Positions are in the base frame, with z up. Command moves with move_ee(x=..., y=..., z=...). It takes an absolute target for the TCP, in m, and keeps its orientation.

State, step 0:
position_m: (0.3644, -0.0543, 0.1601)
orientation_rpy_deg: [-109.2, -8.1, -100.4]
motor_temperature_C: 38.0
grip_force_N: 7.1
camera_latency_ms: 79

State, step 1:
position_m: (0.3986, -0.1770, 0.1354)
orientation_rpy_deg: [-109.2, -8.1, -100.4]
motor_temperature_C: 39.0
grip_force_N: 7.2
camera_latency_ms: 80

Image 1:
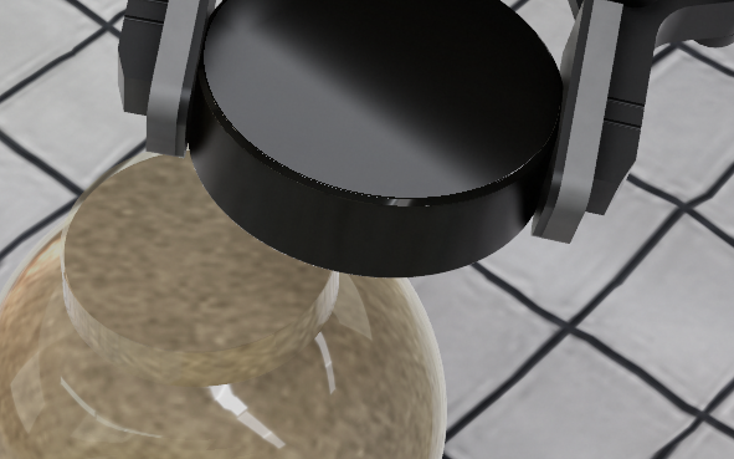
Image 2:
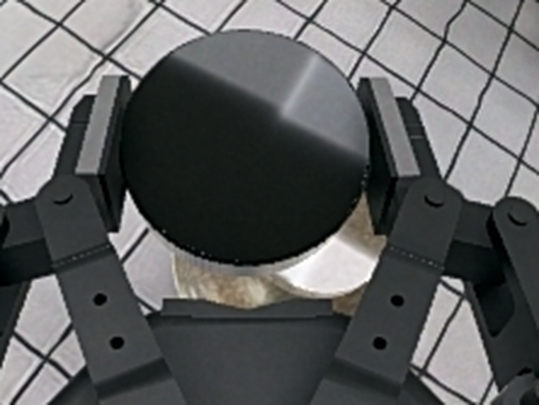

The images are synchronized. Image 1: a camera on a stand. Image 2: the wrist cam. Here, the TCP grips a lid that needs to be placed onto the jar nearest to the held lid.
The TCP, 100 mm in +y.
move_ee(x=0.3986, y=-0.0770, z=0.1354)
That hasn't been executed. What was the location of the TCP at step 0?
(0.3644, -0.0543, 0.1601)
